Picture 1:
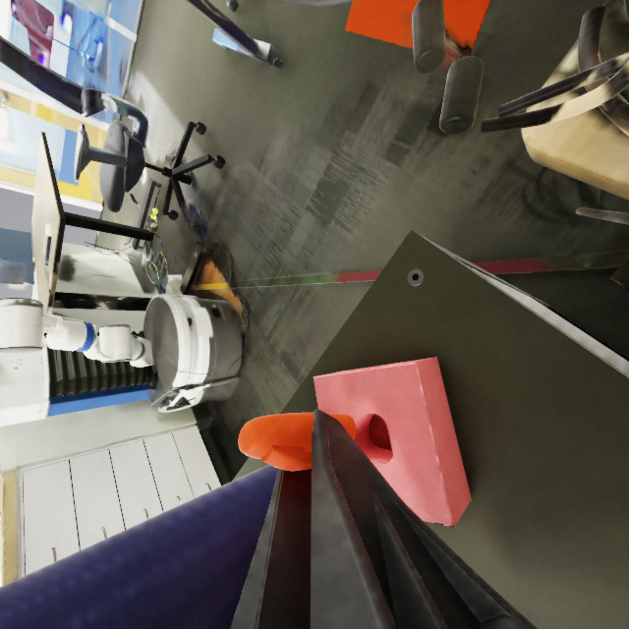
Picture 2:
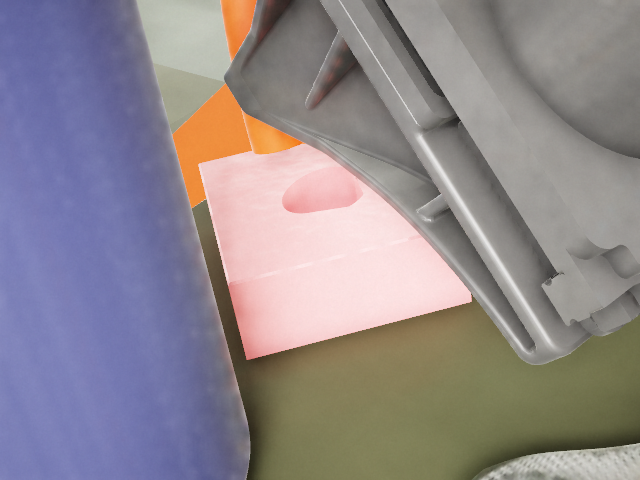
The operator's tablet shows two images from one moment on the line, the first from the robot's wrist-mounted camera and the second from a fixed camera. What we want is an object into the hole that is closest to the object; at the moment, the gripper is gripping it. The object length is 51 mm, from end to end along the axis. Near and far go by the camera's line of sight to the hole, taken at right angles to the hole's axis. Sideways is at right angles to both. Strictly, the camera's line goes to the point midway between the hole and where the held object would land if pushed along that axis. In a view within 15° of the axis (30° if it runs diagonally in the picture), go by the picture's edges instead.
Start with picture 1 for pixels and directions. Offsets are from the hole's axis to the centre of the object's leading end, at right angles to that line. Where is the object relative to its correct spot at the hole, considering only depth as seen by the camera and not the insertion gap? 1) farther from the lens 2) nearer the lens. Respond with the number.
1
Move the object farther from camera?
No
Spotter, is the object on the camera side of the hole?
No
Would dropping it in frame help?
Yes
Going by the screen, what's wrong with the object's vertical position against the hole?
It's high
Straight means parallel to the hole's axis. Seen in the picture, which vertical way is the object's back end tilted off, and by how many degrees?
Up, 15°
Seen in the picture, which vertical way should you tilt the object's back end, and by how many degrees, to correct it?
Down, 15°
